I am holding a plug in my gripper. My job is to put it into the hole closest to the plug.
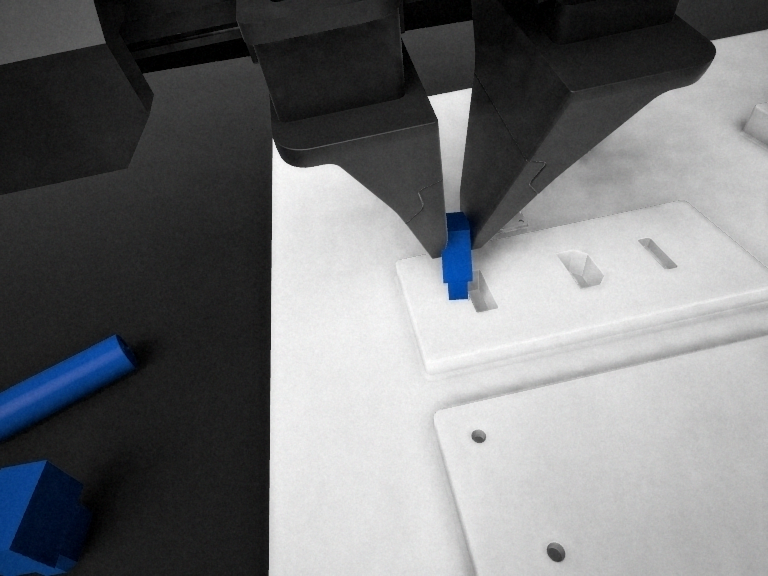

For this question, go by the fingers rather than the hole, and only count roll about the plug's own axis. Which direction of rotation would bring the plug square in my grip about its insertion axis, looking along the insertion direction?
Counterclockwise
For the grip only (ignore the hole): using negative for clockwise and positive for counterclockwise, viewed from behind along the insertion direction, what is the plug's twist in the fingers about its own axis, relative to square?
-12°
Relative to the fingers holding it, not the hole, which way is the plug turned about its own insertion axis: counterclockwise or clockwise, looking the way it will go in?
Clockwise
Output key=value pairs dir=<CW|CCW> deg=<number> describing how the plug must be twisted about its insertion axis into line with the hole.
dir=CCW deg=13
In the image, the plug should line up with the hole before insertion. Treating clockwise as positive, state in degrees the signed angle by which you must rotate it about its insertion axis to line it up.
-13°
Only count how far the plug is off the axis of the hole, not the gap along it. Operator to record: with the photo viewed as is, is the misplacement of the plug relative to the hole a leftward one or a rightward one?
Leftward
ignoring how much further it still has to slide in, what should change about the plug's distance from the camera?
make it closer
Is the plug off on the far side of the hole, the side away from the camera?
Yes
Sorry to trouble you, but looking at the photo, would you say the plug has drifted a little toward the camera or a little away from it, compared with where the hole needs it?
away
